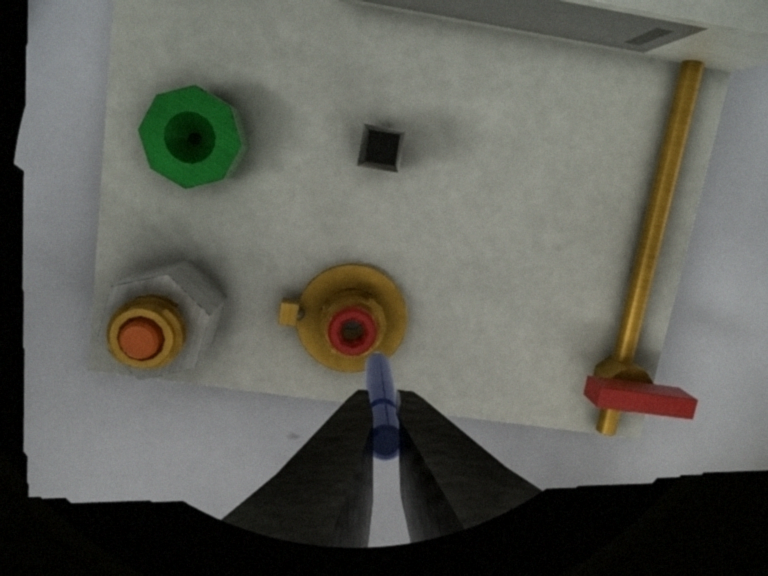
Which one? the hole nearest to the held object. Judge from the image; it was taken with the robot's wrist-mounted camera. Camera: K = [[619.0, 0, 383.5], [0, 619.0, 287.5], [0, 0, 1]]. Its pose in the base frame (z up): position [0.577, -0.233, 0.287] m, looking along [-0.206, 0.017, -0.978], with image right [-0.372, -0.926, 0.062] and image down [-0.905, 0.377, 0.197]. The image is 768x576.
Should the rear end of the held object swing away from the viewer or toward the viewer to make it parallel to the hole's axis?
away

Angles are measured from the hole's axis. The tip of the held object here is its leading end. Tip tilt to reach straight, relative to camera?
5° toward the camera.

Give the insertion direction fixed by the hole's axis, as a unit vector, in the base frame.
[0.00, 0.00, -1.00]

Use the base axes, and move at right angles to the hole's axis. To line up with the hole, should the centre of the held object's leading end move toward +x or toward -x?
+x

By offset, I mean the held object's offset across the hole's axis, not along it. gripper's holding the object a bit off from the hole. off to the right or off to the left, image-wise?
to the right

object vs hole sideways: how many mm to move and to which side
7.4 mm, left

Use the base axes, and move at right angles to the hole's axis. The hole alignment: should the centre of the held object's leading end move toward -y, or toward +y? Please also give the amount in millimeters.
6.6 mm +y

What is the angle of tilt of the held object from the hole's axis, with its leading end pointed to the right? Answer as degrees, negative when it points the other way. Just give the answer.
1

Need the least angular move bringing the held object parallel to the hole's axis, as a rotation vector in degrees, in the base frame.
[0, -5, 0]

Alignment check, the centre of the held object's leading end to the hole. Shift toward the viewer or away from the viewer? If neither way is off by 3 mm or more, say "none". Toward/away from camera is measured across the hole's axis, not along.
none

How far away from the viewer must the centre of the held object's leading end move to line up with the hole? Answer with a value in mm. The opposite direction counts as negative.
-1.7

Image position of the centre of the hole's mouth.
(352, 333)

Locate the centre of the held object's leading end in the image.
(376, 356)

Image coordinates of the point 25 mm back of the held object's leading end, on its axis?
(378, 377)

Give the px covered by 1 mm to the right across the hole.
2.7

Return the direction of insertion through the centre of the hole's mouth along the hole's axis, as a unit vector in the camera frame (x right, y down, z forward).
[-0.06, -0.20, 0.98]

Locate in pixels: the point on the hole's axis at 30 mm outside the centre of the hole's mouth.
(353, 358)

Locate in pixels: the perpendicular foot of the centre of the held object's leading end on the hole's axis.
(353, 354)

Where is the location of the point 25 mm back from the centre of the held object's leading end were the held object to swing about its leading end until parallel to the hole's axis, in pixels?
(381, 383)

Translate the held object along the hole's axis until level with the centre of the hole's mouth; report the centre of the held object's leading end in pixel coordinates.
(373, 335)
